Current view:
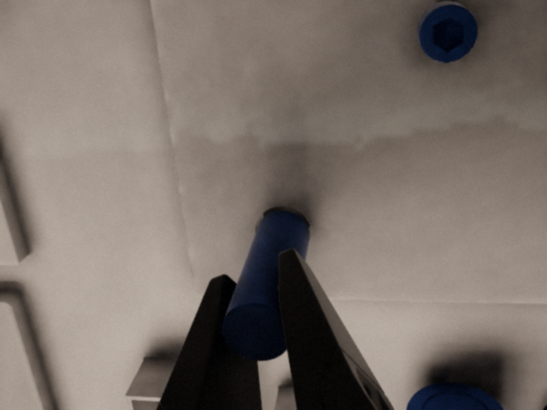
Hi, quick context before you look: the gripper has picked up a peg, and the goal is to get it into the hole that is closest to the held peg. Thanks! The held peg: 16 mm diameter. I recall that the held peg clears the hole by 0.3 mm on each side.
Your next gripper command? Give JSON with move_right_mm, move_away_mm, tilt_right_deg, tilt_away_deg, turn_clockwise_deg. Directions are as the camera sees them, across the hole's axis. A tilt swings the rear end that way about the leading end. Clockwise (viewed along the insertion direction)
{"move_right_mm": -0.3, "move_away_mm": 0.1, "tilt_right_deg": 0, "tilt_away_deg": 0, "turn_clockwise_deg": 0}
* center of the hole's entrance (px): (283, 231)
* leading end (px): (283, 233)
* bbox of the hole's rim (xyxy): [255, 206, 310, 255]
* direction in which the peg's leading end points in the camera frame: [0.14, -0.41, 0.90]
